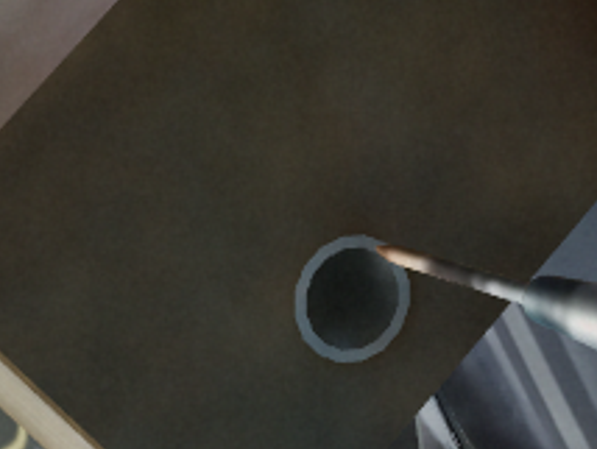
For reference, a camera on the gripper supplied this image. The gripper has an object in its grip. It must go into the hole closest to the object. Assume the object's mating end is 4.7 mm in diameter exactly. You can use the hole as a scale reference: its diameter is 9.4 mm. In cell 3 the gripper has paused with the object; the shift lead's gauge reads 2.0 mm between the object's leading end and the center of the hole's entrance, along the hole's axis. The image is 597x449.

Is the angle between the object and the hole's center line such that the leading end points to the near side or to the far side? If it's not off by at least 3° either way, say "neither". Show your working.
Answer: If it were straight, the object would be seen about 29° from end-on
It's seen about 34° from end-on
Its tail end leans 34 - 29 = 5° to the far side, so its leading end points to the near side
=> near side
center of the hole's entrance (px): (352, 299)
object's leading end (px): (377, 248)
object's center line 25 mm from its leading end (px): (543, 298)
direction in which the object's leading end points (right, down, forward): [-0.52, -0.15, 0.84]
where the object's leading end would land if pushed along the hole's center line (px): (367, 244)
